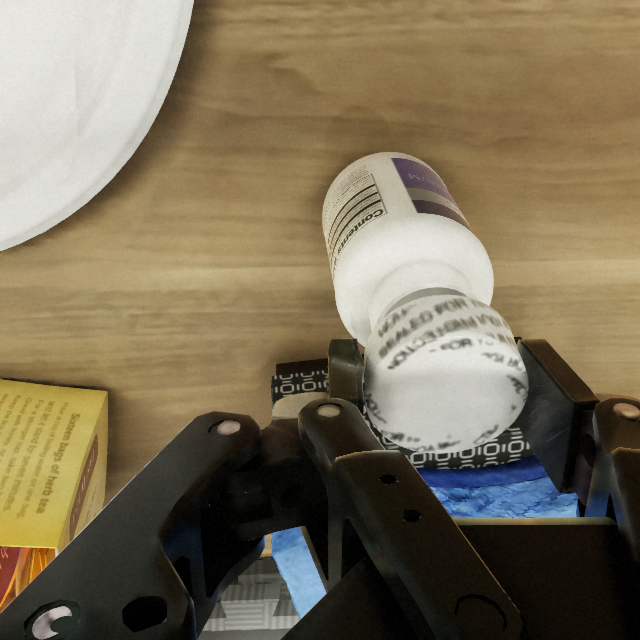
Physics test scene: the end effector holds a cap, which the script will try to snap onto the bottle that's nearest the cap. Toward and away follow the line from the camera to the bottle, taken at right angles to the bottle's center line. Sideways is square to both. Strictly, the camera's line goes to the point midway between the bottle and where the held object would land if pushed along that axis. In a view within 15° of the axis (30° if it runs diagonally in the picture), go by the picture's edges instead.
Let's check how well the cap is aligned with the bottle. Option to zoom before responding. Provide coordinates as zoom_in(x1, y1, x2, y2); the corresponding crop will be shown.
zoom_in(340, 230, 580, 470)
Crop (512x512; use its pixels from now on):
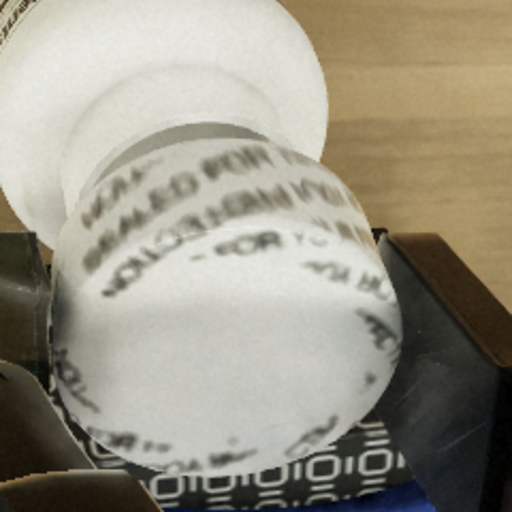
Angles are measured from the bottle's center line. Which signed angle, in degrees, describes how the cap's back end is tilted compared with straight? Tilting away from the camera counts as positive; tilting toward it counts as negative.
+4°
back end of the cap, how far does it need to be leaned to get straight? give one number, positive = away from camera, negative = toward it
-4°
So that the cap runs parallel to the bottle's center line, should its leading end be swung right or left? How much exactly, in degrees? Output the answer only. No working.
5° left
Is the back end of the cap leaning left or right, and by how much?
Left, 5°
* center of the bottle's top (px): [194, 221]
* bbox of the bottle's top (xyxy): [70, 112, 317, 320]
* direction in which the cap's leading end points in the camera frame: [-0.01, -0.62, 0.79]
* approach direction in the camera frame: [-0.07, -0.54, 0.84]
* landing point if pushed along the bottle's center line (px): [195, 223]
